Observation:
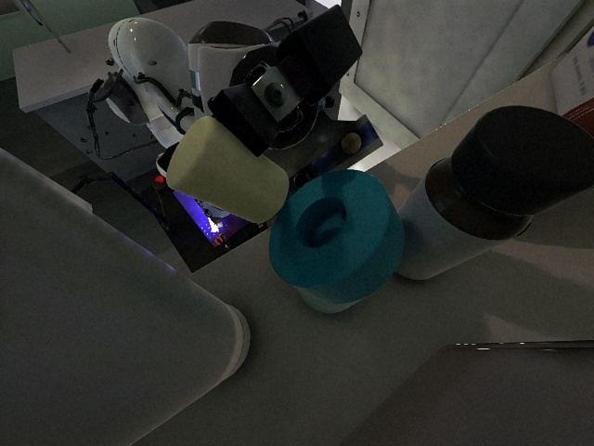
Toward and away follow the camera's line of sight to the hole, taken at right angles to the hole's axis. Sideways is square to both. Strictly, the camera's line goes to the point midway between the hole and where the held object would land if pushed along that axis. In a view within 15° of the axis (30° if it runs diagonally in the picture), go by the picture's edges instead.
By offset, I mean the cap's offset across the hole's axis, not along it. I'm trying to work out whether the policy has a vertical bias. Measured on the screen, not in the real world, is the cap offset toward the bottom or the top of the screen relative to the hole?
Bottom
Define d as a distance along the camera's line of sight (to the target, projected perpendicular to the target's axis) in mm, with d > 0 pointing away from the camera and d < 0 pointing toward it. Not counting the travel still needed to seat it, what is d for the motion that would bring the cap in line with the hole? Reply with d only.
-4.9
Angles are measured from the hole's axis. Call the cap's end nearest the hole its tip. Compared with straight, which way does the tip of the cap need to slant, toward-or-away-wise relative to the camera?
Toward the camera
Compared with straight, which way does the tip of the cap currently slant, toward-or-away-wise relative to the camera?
Away from the camera
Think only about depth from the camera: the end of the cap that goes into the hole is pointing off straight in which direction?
Away from the camera
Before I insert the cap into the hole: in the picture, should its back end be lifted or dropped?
Lifted
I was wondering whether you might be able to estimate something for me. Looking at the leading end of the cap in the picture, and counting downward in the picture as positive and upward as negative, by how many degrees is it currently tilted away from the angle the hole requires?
-8°
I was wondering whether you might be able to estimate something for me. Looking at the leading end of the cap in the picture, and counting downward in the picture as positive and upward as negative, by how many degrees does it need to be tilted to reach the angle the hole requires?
+8°
